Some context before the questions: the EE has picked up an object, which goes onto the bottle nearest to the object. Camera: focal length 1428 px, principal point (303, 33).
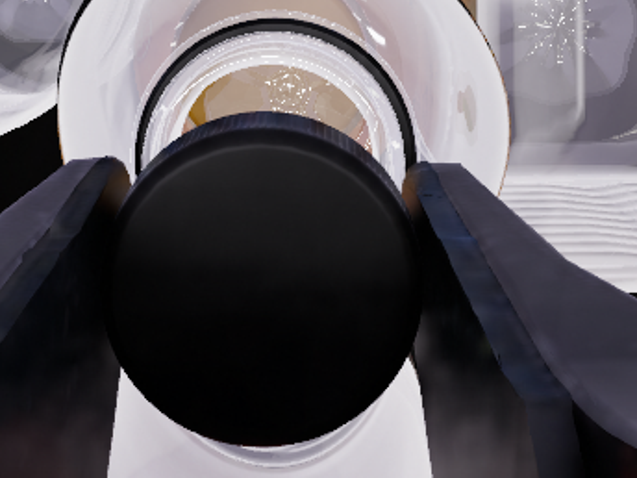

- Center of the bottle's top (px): (271, 171)
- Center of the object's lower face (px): (264, 262)
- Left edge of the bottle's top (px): (148, 171)
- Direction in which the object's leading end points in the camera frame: [0.00, -0.07, 1.00]
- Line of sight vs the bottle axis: 7.1°

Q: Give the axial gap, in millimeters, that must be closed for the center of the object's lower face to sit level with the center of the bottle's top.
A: Hard to tell when looking along the axis: roughly 0 to 15 mm. A look from the side would settle it.
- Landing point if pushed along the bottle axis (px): (265, 255)
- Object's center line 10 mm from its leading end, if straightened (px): (261, 283)

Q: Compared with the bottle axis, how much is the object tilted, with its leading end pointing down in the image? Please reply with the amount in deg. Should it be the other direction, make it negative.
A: -2.7

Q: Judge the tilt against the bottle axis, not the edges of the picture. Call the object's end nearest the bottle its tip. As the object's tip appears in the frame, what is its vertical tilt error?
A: Tip tilted up

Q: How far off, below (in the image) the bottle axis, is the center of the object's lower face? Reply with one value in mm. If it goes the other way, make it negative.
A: 8.5

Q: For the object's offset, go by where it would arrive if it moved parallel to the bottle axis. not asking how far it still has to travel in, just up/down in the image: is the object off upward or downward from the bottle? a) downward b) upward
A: a
